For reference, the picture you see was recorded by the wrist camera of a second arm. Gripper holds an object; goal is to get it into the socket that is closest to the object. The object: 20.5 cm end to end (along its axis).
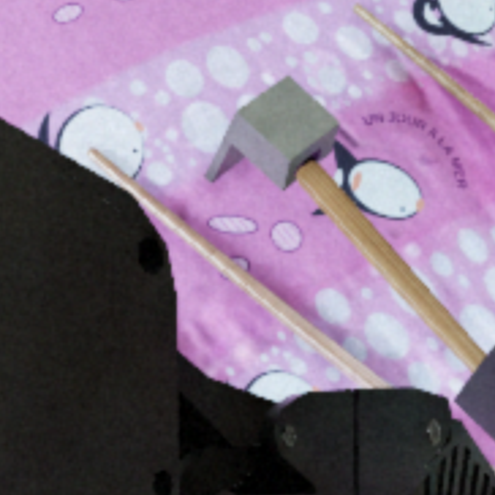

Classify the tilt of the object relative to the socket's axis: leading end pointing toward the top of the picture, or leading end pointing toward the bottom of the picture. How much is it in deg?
6° up
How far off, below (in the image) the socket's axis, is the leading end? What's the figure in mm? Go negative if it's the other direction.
2.4
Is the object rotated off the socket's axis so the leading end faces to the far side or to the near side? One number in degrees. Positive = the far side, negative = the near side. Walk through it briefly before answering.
If it were straight, the object would be seen about 71° from end-on
It's seen about 74° from end-on
Its tail end leans 74 - 71 = 3° to the far side, so its leading end points to the near side
Answer: -3
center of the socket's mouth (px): (308, 162)
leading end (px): (303, 167)
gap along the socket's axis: 0.5 mm
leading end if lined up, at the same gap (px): (309, 163)
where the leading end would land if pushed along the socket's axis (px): (302, 166)
